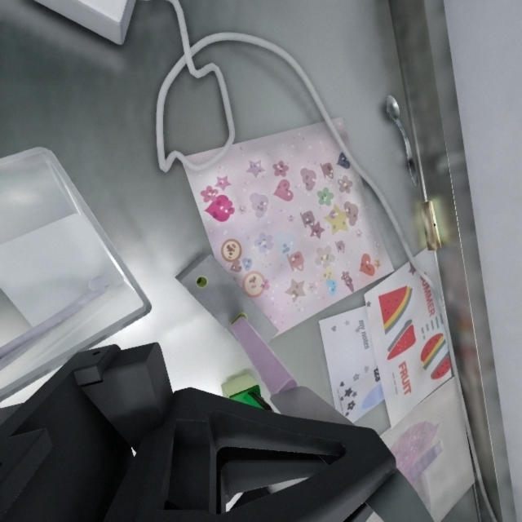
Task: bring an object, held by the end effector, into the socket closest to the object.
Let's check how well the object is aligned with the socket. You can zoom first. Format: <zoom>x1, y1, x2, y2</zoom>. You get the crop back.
<zoom>200, 290, 300, 390</zoom>
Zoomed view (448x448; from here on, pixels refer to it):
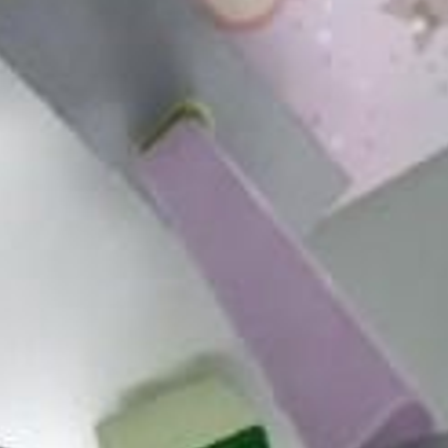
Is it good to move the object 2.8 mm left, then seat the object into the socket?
Not yet. That move goes the wrong way. Swing the object's rear end 7° right and 4° up in the image, pivoting on its leading end. Move the object 2.8 mm right. Then slide it straight in.
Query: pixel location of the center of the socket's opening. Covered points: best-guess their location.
(174, 140)
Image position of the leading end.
(170, 146)
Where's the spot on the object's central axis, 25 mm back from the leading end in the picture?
(202, 192)
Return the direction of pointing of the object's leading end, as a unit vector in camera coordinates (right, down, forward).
[-0.31, -0.11, 0.94]
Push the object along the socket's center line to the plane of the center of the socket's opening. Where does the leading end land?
(161, 140)
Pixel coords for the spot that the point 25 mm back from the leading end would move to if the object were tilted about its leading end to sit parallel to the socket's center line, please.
(218, 181)
